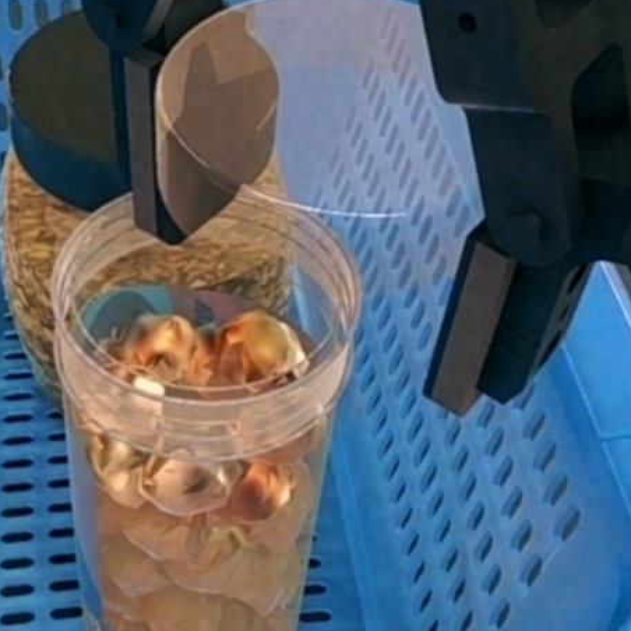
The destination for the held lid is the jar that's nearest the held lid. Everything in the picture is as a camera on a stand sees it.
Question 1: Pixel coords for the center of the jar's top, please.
(208, 282)

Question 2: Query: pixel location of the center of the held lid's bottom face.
(336, 168)

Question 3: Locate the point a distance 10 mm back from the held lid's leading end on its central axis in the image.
(341, 117)

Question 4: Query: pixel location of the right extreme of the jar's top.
(362, 296)

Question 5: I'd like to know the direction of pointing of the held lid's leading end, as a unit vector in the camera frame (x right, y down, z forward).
[-0.06, 0.71, 0.70]

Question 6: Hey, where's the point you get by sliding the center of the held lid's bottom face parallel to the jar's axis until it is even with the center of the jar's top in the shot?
(314, 320)

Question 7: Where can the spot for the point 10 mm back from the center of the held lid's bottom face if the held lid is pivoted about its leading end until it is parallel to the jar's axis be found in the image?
(343, 117)

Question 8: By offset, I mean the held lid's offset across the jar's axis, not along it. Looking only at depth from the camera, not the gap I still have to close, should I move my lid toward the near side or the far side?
Toward the far side.

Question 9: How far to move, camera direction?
6.7 mm away from the camera.

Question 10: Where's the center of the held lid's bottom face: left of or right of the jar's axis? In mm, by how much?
19.2 mm right

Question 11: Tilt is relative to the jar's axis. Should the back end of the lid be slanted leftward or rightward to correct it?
It should be slanted rightward.

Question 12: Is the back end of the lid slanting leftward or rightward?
It slants leftward.

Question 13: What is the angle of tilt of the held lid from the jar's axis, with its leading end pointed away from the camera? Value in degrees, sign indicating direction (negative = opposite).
-1
